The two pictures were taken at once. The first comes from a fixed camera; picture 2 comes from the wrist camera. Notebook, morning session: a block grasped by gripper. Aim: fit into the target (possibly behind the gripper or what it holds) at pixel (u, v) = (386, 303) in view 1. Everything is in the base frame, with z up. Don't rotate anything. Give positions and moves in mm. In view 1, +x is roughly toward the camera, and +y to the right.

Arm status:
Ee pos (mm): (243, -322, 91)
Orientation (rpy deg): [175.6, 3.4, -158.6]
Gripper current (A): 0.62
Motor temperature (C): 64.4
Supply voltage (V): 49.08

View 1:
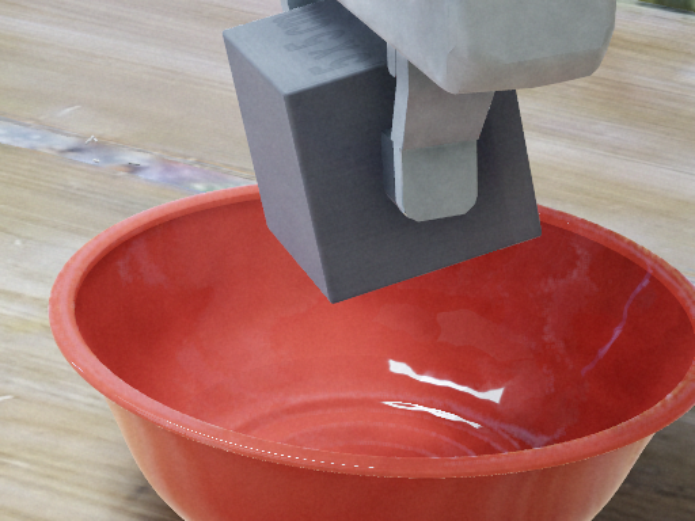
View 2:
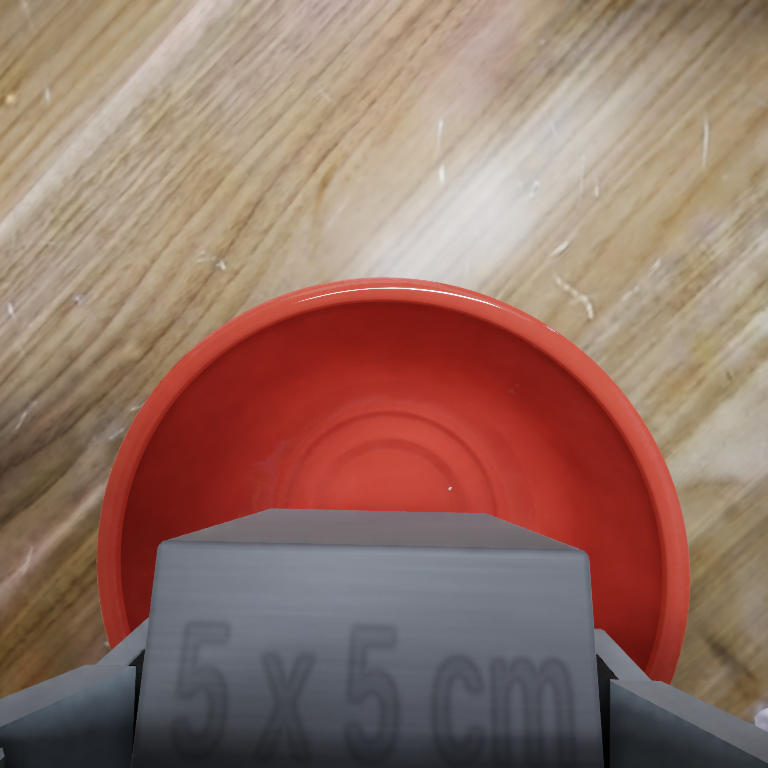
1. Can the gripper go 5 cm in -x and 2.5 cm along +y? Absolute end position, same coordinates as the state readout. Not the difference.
(193, -297, 91)
